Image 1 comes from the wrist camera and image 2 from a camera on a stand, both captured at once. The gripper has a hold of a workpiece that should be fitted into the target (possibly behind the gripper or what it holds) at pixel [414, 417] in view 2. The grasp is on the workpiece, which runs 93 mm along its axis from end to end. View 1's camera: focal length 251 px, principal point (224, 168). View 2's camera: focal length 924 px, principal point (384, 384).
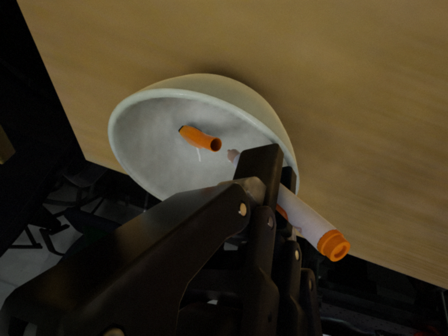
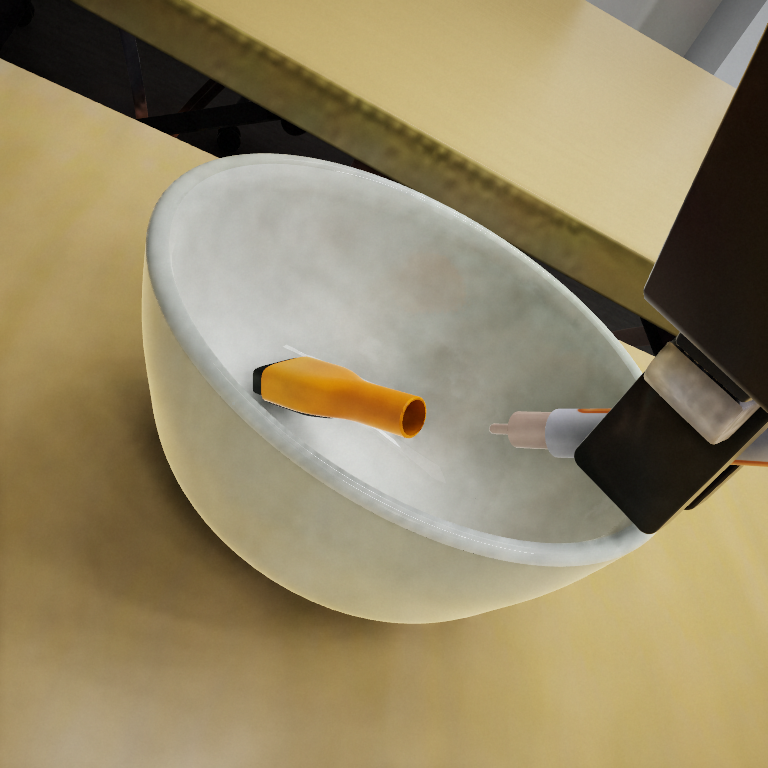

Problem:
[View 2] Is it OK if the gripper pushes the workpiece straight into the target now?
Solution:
Not yet. Swing the workpiece's back end 12.2 degrees down in the image and 6.3 degrees farther from the camera, pivoting on its leading end. Move the workpiece 3 mm down in the image and 1 mm closer to the camera. Then guide it straight in.
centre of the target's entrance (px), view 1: (215, 144)
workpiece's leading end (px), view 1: (228, 150)
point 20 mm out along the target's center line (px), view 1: (231, 150)
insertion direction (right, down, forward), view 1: [-0.55, -0.25, 0.80]
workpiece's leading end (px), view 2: (490, 428)
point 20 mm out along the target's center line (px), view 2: (483, 439)
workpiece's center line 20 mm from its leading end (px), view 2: (567, 430)
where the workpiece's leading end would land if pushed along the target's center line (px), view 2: (419, 407)
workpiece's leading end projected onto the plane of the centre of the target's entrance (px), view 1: (212, 144)
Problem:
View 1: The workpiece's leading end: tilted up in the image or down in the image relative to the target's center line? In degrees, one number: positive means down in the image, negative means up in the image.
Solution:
-12.7
